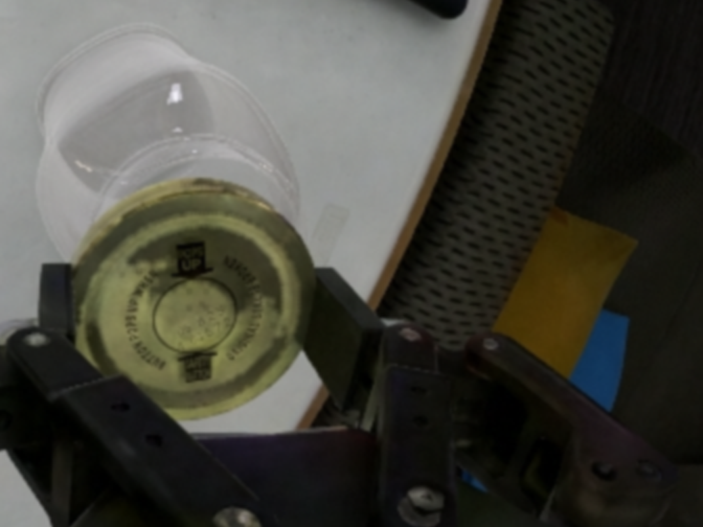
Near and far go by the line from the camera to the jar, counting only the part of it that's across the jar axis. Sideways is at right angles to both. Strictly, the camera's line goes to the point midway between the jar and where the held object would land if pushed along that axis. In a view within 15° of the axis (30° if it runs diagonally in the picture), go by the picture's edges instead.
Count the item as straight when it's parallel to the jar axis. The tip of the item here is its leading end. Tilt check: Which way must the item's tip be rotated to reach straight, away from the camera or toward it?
The tip must be rotated 4° toward the camera.
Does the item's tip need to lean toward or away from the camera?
It needs to lean toward the camera.
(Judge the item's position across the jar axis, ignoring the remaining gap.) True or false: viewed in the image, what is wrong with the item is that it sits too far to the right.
False
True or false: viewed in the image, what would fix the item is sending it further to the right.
True
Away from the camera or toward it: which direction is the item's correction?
Toward the camera.
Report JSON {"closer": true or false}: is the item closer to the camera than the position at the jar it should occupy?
{"closer": false}
